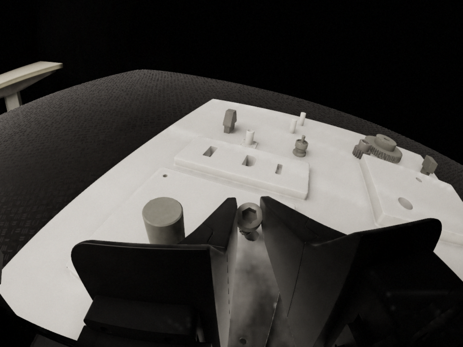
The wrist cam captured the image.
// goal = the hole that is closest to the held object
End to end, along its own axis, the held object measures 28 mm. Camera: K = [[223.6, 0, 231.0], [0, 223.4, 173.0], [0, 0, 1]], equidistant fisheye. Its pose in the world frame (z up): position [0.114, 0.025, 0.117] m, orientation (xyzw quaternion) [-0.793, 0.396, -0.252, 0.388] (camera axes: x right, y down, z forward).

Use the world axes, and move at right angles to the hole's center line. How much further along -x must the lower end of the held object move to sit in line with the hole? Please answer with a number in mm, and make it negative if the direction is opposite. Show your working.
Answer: Move right ≈ 4.5 mm, along [0.36, -0.93, 0.00]
Move to the far side ≈ 0.4 mm, along [0.93, 0.36, 0.00]
x: 4.5 × 0.36 + 0.4 × 0.93 = 2.0 mm
=> -2.0
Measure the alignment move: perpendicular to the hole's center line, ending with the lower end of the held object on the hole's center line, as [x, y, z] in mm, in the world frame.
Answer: [2.0, -4.0, 0.0]
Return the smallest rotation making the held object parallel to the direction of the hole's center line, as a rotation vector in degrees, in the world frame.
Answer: [-12, 26, 0]
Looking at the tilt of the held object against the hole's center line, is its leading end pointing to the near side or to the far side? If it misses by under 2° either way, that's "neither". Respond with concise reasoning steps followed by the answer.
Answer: If it were straight, the held object would be seen about 42° from end-on
It's seen about 13° from end-on
Its top leans 42 - 13 = 29° to the near side, so its leading end points to the far side
=> Far side
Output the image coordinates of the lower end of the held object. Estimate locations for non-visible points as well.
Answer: [245, 228]
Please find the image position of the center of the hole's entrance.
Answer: [251, 234]
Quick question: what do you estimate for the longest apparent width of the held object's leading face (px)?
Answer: 14 px
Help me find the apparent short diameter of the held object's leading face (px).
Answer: 14 px
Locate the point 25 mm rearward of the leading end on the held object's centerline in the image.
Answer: [249, 217]
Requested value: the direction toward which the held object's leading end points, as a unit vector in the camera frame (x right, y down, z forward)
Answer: [-0.01, 0.45, 0.89]
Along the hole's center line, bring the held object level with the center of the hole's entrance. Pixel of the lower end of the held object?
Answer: [244, 233]
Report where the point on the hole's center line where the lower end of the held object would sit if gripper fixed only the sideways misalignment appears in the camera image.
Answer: [253, 229]
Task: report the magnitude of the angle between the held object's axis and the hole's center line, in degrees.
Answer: 28°
